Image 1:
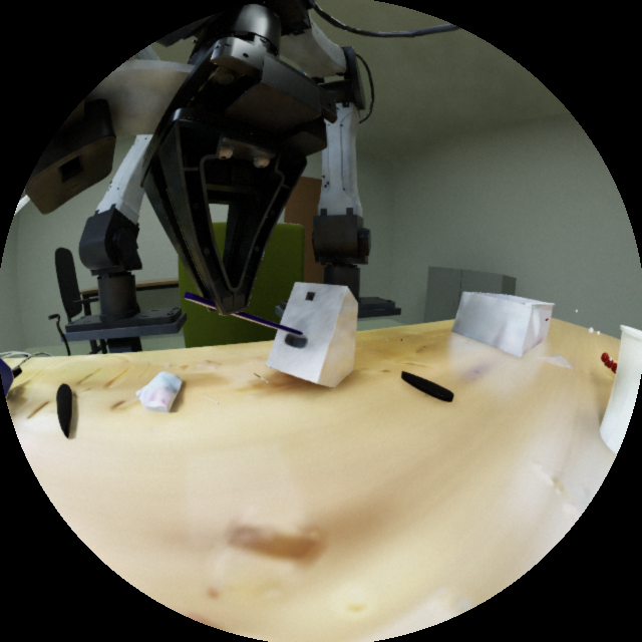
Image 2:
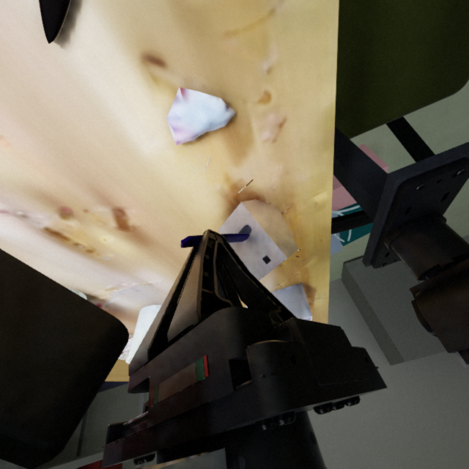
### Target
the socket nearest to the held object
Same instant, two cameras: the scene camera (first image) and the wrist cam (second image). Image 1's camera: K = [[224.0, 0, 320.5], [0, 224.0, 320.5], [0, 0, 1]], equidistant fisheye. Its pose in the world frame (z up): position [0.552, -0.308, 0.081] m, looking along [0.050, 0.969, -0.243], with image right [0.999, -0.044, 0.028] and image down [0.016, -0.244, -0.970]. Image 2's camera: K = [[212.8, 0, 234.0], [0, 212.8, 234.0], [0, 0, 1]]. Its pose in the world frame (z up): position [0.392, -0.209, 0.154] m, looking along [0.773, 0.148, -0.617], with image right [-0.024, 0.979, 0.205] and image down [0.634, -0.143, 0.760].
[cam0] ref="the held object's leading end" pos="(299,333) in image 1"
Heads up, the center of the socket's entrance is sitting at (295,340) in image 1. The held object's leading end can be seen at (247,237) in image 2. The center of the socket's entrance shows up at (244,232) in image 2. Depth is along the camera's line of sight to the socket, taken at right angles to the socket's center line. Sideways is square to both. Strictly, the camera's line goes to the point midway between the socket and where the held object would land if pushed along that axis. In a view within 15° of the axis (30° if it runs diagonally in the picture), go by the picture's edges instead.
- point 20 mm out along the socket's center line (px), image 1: (277,330)
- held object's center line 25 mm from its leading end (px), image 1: (270,324)
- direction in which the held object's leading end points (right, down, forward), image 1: [0.57, 0.25, 0.78]
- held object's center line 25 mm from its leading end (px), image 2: (231,238)
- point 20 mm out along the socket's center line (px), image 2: (231,237)
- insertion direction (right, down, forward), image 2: [0.58, -0.22, 0.79]
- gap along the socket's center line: 0.000 m
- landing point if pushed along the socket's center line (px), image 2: (247,237)
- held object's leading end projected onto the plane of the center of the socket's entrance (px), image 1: (299,333)
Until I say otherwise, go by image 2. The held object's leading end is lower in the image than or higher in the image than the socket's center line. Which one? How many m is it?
0.005 m lower
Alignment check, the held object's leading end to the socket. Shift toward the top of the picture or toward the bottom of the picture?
up
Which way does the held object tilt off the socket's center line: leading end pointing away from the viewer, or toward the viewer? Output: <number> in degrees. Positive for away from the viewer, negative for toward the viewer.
6
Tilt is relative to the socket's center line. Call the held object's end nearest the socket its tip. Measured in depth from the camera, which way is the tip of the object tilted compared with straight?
Away from the camera
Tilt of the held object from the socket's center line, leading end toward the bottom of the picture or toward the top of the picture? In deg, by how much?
10° down
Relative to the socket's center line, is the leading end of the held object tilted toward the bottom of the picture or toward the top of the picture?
down
